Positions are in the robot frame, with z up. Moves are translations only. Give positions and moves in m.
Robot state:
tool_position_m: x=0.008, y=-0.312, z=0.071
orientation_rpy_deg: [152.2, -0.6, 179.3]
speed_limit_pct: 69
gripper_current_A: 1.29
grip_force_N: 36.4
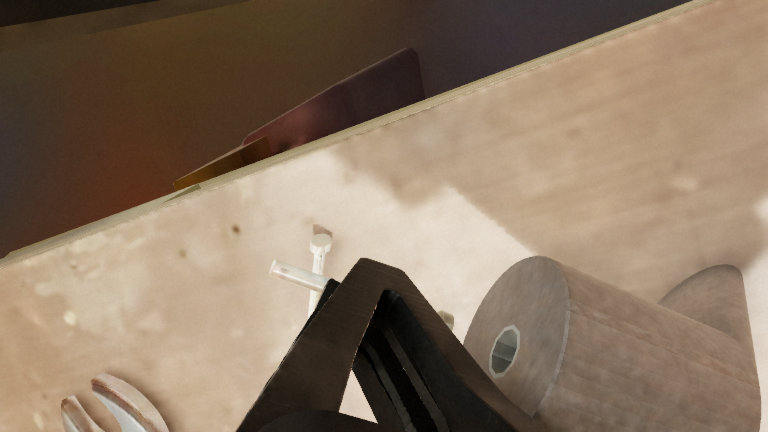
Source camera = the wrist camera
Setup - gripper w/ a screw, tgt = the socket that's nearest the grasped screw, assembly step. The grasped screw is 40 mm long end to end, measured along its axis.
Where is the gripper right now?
x=0.008, y=-0.312, z=0.071
